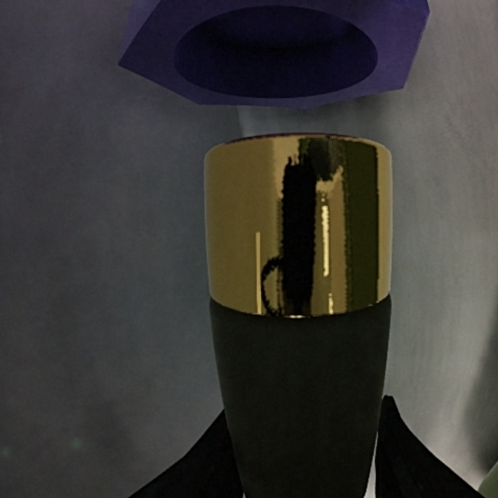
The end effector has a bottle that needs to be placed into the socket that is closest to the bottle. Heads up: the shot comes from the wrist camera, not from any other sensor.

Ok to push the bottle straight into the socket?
Not yet. Shift the bottle 5.7 mm left and 2.6 mm toward the camera. Then push it straight in.

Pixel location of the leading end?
[297, 154]

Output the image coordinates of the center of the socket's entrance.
[275, 65]

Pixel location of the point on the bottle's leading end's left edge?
[207, 157]

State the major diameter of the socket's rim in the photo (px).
205 px

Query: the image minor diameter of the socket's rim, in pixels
93 px

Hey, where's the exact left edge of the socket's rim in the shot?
[178, 73]

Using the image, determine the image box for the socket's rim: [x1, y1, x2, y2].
[172, 5, 377, 98]

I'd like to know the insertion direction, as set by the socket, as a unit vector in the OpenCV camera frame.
[0.00, -0.99, -0.17]

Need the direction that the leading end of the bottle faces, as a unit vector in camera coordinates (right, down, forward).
[-0.01, -0.99, -0.15]

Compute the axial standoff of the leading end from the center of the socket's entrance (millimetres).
22.8 mm

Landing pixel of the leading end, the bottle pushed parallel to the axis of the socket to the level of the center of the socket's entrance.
[297, 69]

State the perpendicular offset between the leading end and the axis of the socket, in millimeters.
6.3 mm
